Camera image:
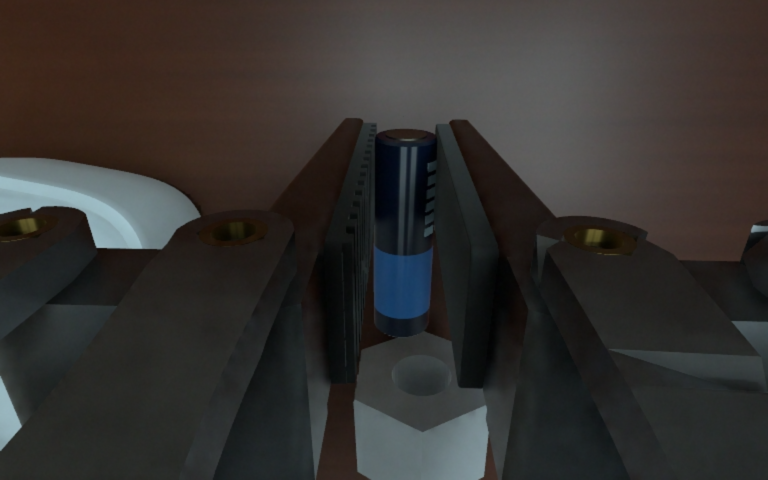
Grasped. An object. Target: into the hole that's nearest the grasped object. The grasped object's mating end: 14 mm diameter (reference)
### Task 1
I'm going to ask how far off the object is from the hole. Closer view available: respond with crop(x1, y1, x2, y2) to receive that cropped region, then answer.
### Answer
crop(230, 120, 590, 480)
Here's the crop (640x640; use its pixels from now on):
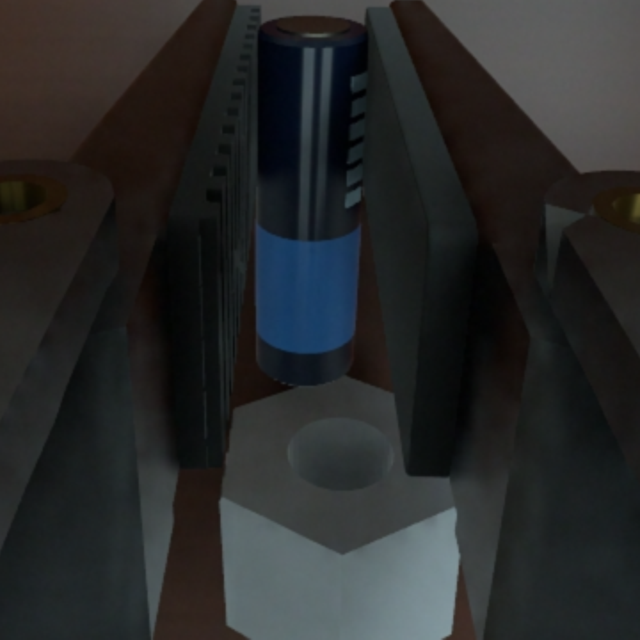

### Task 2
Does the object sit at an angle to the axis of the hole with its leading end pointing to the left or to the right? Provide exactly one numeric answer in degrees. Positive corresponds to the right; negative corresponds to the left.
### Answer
-1

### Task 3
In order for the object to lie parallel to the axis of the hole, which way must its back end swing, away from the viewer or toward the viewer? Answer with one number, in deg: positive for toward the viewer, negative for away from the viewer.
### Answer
+1

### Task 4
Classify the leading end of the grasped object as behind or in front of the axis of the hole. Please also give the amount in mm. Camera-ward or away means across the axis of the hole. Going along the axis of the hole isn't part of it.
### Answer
Behind, 5.9 mm

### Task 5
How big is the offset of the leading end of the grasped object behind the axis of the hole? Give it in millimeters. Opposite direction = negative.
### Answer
+5.9

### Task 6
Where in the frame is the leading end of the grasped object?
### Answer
(304, 367)

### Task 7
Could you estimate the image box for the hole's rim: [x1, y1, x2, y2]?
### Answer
[287, 417, 393, 490]

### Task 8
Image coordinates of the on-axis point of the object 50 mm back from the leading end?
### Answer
(313, 26)

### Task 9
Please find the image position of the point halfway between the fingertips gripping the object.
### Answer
(311, 86)

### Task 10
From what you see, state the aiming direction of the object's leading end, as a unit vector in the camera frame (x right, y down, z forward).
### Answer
[-0.01, 0.90, 0.43]

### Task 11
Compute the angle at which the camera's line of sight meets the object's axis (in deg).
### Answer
54°

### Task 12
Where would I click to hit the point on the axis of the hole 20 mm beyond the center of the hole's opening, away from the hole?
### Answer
(342, 336)

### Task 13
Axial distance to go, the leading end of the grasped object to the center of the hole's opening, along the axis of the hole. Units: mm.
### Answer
10.4 mm

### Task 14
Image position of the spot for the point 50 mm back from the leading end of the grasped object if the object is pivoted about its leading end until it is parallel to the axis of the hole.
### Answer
(303, 27)

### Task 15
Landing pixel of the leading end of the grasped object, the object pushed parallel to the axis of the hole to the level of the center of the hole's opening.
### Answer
(304, 424)
